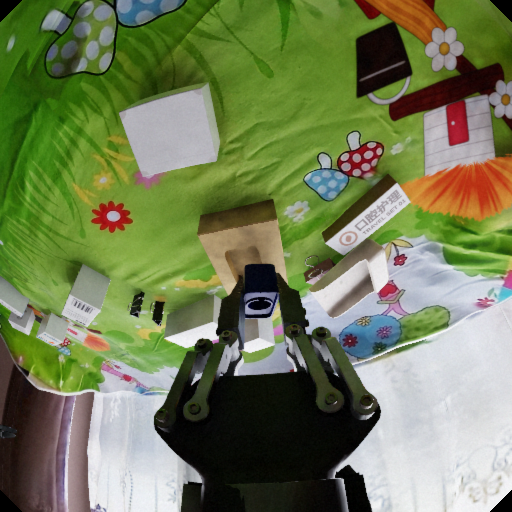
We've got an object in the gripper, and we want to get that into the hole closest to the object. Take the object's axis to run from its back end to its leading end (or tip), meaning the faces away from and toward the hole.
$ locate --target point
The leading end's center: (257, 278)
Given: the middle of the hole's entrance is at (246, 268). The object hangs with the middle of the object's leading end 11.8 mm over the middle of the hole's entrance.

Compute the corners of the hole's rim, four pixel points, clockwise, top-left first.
(222, 251), (257, 244), (267, 282), (238, 287)
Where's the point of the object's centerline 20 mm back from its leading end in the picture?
(259, 301)
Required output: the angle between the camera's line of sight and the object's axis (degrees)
59°
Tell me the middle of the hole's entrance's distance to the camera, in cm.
19.8 cm
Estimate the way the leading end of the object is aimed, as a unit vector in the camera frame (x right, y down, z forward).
[-0.06, -0.80, 0.59]
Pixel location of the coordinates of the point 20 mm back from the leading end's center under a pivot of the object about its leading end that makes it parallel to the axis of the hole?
(259, 300)
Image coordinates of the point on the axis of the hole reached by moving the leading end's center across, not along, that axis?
(247, 279)
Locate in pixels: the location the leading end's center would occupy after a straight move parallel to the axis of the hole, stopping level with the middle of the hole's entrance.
(256, 267)
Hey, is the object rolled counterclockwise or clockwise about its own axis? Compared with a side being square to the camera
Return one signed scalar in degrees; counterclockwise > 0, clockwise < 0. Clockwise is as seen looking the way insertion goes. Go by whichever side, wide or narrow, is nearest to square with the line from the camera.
-7
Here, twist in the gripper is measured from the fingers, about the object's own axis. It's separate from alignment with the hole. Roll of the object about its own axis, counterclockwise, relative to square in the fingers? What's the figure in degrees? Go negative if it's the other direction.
-11
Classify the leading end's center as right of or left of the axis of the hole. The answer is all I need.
right
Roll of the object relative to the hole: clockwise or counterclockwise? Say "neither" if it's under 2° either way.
clockwise
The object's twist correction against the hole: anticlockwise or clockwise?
The twist correction is anticlockwise.
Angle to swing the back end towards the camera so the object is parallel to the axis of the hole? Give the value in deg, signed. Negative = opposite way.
6
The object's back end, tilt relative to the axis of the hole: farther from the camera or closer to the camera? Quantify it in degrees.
farther, 6°
